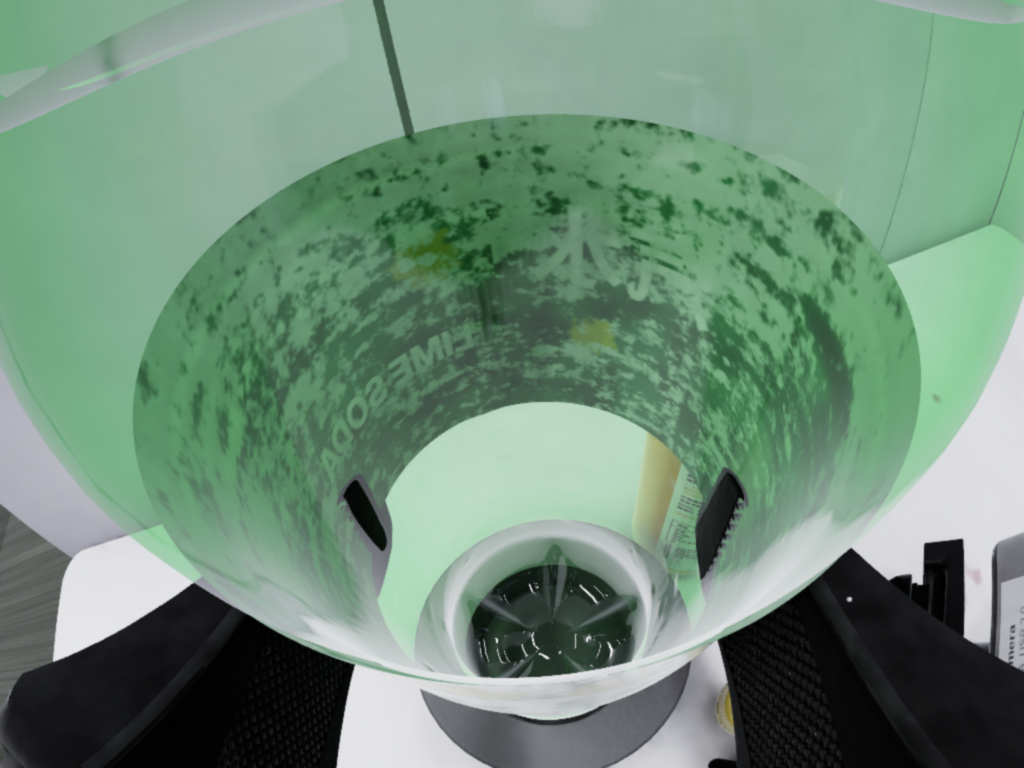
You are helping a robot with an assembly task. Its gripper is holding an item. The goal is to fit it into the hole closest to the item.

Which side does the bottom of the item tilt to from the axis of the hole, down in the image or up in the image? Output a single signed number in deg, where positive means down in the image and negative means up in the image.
-1
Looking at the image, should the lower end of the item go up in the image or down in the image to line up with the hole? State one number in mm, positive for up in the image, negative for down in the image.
-0.4
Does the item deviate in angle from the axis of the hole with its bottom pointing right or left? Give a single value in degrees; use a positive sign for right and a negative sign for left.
-3
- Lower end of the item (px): x=550, y=639
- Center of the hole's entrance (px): x=550, y=642
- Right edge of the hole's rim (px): x=637, y=634
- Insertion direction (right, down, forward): [0.14, 0.68, 0.72]
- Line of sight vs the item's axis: 10°
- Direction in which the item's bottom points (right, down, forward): [0.09, 0.67, 0.74]
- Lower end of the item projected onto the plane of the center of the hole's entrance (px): x=551, y=641
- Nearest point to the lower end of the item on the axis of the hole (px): x=549, y=640
